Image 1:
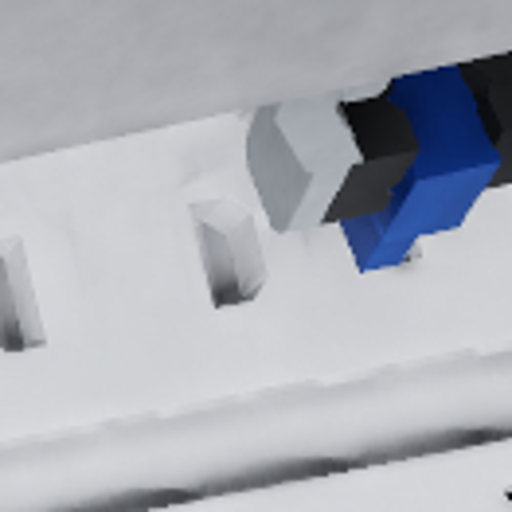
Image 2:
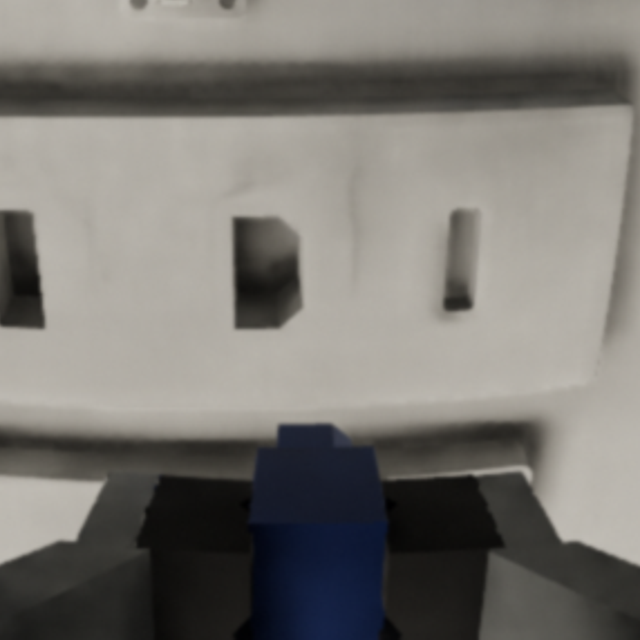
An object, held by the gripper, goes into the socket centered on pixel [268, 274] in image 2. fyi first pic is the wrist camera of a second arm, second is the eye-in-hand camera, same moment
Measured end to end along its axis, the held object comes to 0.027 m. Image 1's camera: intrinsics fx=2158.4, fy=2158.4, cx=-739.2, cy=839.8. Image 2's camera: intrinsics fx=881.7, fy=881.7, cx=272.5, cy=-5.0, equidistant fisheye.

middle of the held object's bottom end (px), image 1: (368, 222)
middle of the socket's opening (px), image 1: (231, 249)
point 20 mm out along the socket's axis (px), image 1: (282, 203)
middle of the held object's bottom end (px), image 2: (314, 486)
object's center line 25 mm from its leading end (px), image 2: (316, 608)
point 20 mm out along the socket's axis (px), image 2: (273, 349)
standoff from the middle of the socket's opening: 35 mm
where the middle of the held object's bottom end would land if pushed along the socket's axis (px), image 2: (297, 332)
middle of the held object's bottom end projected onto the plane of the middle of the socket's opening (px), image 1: (270, 301)

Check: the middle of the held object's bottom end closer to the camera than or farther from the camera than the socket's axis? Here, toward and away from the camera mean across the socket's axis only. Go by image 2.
farther

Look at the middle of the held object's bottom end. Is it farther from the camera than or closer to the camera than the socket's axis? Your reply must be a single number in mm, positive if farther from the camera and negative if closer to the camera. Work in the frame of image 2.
+10

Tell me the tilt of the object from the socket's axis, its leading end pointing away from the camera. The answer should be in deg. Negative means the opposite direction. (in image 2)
+14
